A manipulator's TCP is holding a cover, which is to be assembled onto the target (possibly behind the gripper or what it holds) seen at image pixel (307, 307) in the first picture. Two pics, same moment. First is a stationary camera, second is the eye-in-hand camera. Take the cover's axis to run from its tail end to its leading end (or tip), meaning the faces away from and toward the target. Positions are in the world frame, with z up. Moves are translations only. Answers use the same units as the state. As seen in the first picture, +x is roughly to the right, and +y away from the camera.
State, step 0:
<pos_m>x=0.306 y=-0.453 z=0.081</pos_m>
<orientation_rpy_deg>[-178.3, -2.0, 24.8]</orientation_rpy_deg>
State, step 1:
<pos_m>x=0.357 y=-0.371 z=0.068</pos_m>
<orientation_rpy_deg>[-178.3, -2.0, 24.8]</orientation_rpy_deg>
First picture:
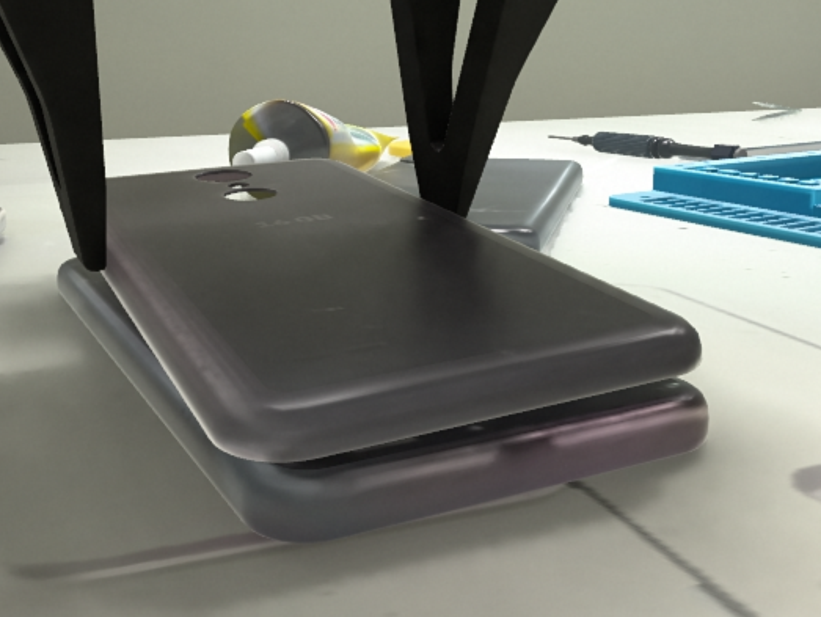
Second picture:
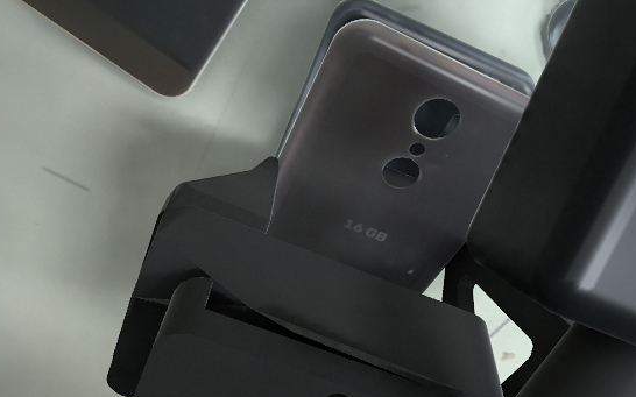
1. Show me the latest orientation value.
[-178.3, -2.0, 24.8]
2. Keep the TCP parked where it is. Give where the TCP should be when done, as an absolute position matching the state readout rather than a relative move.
x=0.357 y=-0.371 z=0.068
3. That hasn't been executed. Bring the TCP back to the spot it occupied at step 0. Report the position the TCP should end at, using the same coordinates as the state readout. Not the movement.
x=0.306 y=-0.453 z=0.081
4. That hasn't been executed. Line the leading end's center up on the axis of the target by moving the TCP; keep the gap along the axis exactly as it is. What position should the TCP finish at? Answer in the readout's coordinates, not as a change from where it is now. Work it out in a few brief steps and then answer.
Now at x=0.357 y=-0.371 z=0.068
Move by x=0.000 y=0.001 z=0.000
x: 0.357 + 0.000 = 0.357
y: -0.371 + 0.001 = -0.370
z: 0.068 + 0.000 = 0.068
=> x=0.357 y=-0.370 z=0.068
